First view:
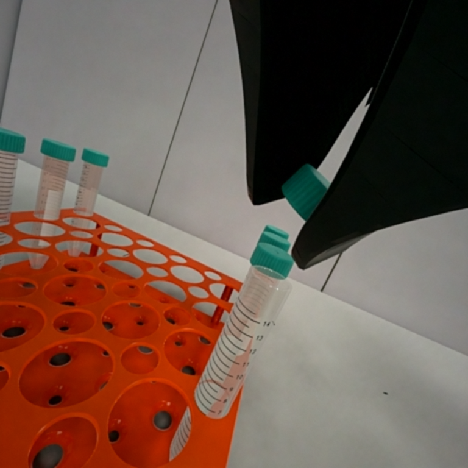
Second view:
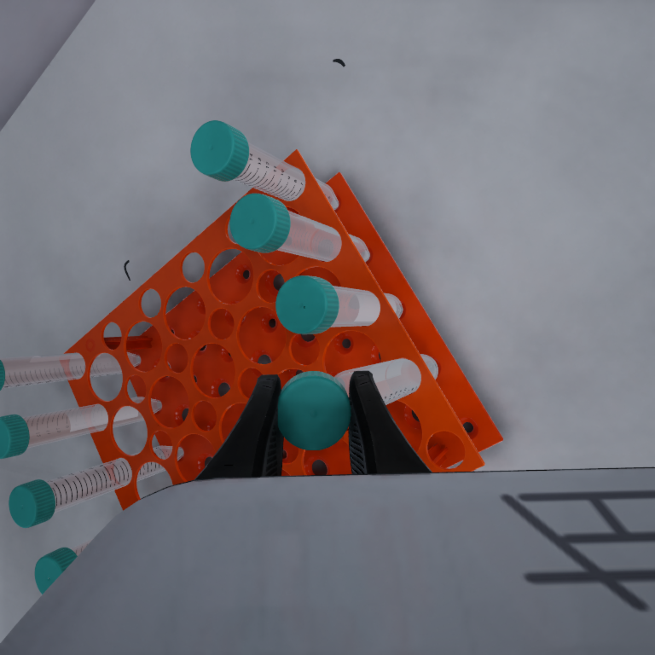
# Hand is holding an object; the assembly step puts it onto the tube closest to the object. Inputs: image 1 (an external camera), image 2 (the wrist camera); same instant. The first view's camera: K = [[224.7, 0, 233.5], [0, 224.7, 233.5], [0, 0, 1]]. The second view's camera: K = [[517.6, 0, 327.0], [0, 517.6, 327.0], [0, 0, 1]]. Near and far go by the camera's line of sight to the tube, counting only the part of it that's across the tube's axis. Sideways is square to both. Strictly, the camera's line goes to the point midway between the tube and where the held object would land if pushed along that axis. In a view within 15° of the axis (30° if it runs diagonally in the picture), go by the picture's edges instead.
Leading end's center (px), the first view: (303, 208)
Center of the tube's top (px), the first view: (271, 277)
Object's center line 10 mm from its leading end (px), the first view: (328, 187)
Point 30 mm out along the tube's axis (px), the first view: (307, 201)
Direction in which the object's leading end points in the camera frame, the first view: [-0.62, 0.61, 0.50]
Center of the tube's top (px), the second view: (350, 394)
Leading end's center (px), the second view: (313, 406)
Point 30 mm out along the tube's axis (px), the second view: (309, 408)
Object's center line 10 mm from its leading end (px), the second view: (313, 413)
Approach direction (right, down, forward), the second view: [0.43, -0.02, 0.90]
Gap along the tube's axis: 27 mm
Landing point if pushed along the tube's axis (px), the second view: (349, 394)
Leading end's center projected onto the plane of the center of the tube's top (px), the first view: (271, 277)

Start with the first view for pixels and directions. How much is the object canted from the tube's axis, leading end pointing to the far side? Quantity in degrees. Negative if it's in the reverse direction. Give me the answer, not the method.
13

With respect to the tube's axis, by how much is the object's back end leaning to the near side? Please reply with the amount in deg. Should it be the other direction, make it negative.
13

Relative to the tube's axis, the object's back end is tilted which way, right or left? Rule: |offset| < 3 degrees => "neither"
Right
